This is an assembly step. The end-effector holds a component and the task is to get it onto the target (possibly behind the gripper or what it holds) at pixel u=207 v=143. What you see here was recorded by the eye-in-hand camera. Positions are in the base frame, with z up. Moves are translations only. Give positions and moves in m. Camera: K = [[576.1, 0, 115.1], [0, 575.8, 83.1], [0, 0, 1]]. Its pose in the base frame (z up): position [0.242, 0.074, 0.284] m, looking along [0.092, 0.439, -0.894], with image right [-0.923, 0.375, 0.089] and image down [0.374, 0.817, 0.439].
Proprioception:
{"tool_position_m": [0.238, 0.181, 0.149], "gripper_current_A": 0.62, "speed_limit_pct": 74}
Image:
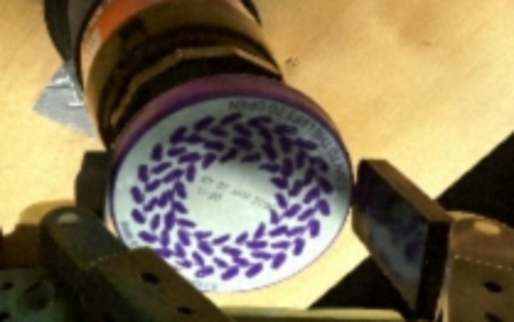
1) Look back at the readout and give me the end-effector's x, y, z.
[0.238, 0.181, 0.149]
